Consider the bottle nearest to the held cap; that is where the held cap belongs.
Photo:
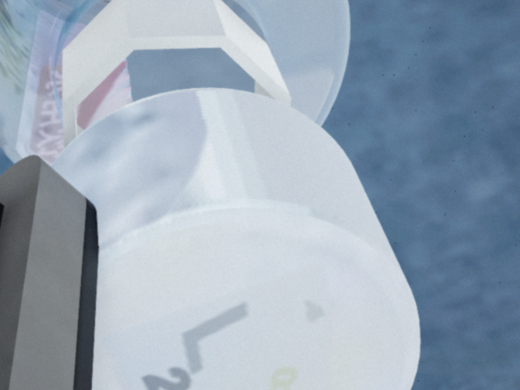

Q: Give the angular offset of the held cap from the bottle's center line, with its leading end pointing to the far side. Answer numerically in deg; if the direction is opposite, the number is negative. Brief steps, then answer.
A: If it were straight, the held cap would be seen about 29° from end-on
It's seen about 35° from end-on
Its back end leans 35 - 29 = 6° to the far side, so its leading end points to the near side
=> -6
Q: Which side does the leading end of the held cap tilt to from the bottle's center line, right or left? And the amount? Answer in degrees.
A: 2 deg left
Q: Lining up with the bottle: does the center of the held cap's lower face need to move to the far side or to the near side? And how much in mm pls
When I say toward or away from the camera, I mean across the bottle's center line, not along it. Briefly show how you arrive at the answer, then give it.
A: Leading end at (194, 232), bottle at (178, 145)
Gap along the axis ≈ 21.0 mm
Pushed straight on, it lands at (178, 143)
Its miss has a component of 2.2 px to the near side
Scale that way ≈ 8.01 px/mm
Offset = 2.2 / 8.01 = 0.3 mm
=> 0.3 mm to the far side
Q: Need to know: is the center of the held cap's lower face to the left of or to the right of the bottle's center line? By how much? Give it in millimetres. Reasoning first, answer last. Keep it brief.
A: Leading end at (194, 232), bottle at (178, 145)
Gap along the axis ≈ 21.0 mm
Pushed straight on, it lands at (178, 143)
Its miss has a component of 0.9 px right
Scale that way ≈ 8.82 px/mm
Offset = 0.9 / 8.82 = 0.1 mm
=> 0.1 mm right
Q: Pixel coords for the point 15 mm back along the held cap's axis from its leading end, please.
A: (216, 329)
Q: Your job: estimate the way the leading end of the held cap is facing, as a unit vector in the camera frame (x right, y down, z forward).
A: [-0.09, -0.52, 0.85]
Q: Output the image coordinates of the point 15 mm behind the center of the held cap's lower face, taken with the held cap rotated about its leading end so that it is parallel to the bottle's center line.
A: (209, 315)
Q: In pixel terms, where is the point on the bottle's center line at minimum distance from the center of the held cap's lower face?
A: (193, 234)
